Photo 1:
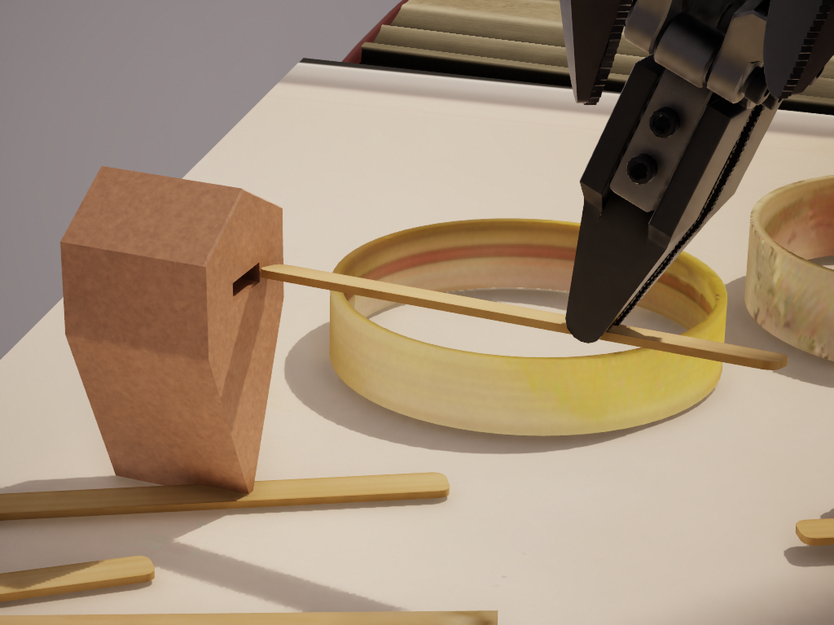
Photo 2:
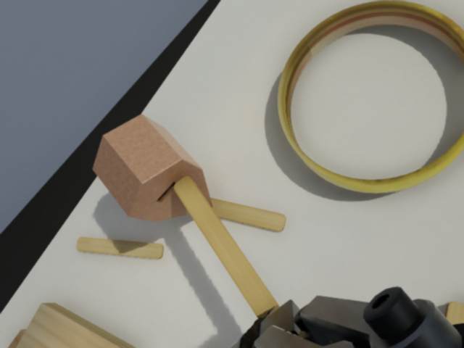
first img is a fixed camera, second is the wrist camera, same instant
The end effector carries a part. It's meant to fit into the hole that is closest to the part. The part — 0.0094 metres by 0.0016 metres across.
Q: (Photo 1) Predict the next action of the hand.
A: Swing the part's tail end 6° to the far side, pivoting on its leading end. Turn it 13° counterclockwise, as seen from its tail end. Shift the part 3.3 mm toward the bottom of the picture and 7.6 mm to the near side. Then push it straight in.

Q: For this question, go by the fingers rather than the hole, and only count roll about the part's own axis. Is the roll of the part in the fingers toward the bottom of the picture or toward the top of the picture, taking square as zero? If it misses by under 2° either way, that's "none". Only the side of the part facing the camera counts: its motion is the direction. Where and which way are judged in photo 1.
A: up
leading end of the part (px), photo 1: (267,269)
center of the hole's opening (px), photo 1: (246,282)
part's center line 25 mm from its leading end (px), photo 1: (373,289)
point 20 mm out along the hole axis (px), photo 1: (335,298)
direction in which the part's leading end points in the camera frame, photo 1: [-0.88, -0.16, 0.46]
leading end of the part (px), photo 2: (180,180)
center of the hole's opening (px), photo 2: (167,192)
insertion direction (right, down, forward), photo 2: [-0.63, -0.66, 0.42]
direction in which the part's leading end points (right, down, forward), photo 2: [-0.54, -0.72, 0.44]
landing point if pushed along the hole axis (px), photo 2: (179,179)
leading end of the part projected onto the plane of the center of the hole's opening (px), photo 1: (264,269)
